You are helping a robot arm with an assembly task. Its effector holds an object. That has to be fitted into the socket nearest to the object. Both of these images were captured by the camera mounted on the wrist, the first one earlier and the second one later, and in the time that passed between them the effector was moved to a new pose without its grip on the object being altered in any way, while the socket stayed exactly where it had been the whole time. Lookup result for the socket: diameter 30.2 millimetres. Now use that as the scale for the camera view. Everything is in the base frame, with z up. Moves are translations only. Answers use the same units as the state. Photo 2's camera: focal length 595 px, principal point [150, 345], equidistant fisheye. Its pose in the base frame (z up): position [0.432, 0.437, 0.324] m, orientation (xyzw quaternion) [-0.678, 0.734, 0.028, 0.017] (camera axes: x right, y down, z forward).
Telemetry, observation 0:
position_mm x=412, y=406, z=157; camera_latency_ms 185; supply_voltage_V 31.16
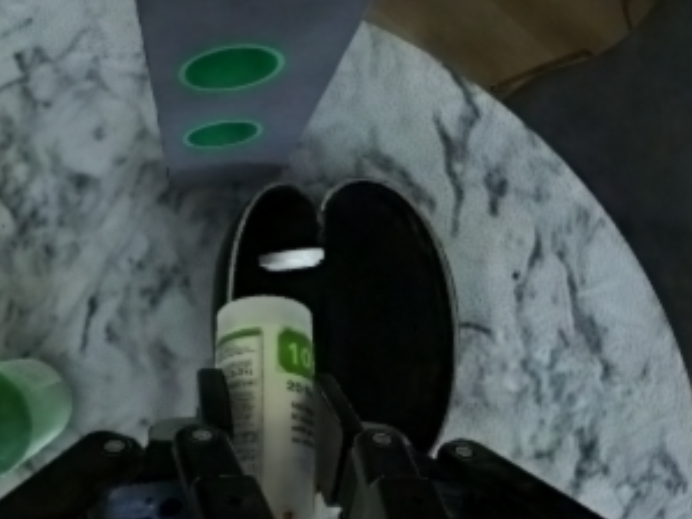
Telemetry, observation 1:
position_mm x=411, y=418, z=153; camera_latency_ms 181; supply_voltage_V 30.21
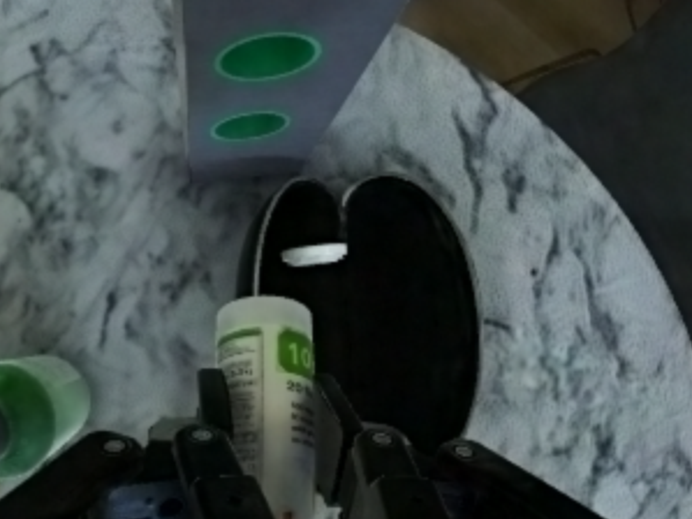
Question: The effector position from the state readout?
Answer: x=411, y=418, z=153
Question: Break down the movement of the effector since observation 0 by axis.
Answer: x=-1, y=12, z=-4
